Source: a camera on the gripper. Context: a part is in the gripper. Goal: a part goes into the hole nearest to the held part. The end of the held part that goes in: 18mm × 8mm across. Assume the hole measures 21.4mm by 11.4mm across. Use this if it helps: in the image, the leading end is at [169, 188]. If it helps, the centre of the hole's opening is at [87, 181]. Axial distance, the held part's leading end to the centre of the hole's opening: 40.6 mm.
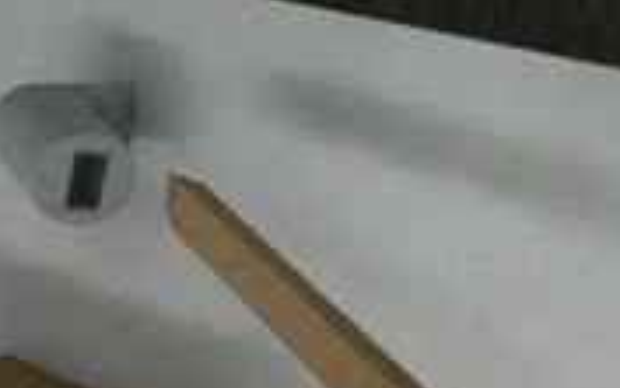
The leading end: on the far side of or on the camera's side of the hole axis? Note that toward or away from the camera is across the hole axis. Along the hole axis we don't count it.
Camera's side
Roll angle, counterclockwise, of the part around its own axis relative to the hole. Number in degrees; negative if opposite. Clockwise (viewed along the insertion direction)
5
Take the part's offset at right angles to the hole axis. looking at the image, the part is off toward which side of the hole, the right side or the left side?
the right side
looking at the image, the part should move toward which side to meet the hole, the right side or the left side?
the left side
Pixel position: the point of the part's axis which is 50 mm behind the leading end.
[247, 264]
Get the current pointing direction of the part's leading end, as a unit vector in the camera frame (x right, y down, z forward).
[-0.68, -0.54, 0.49]
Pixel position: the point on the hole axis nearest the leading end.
[137, 237]
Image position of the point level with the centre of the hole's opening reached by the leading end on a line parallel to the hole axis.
[116, 135]
